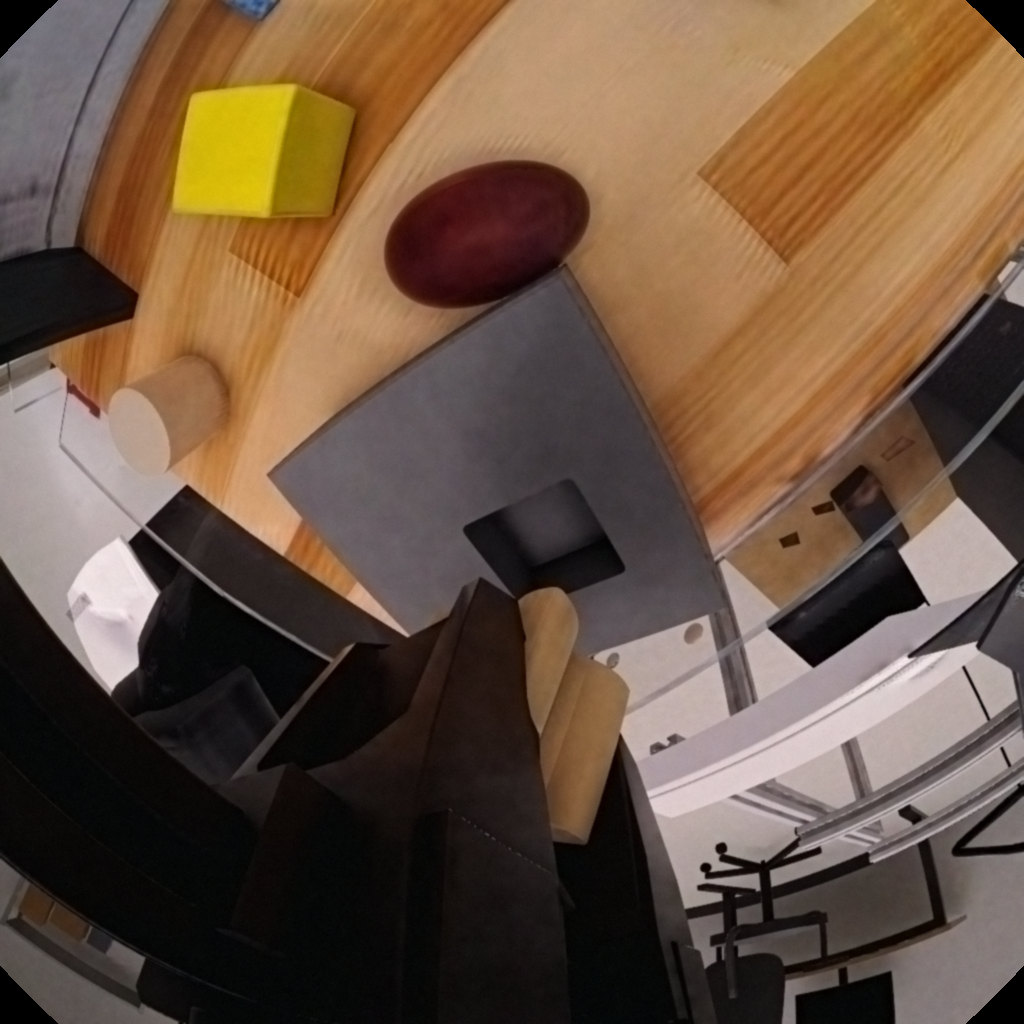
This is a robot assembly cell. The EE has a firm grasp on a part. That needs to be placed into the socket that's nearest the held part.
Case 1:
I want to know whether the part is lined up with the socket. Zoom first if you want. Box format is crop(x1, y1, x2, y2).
crop(230, 330, 740, 840)
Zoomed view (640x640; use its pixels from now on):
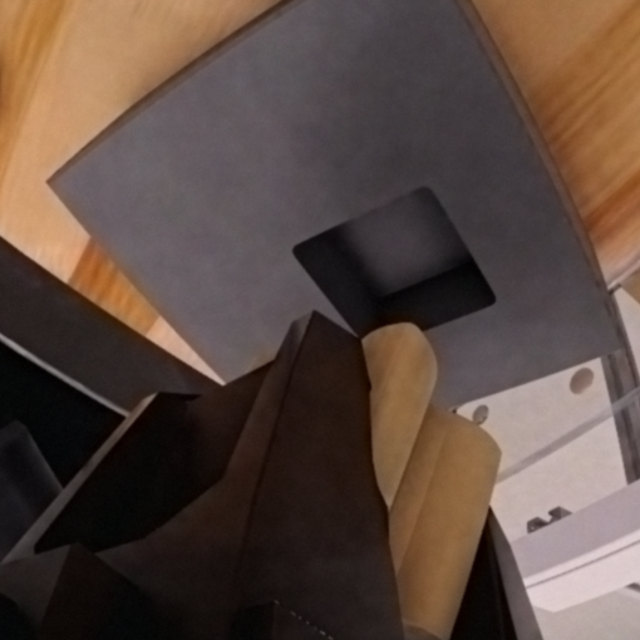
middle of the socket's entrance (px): (395,276)
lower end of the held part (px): (377,406)
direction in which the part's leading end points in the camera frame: [0.34, -0.56, 0.75]
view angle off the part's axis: 56°
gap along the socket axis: 32 mm
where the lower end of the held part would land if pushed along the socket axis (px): (398,257)
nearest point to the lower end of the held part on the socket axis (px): (374,426)

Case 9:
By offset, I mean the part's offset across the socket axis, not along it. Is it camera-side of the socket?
Yes.

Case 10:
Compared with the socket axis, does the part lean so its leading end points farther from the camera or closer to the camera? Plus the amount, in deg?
closer, 4°

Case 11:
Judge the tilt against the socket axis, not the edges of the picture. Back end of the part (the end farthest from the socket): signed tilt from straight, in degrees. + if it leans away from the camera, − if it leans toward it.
4°

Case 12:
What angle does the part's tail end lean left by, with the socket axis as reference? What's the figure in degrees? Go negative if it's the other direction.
12

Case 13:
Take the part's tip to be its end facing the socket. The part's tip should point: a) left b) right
a
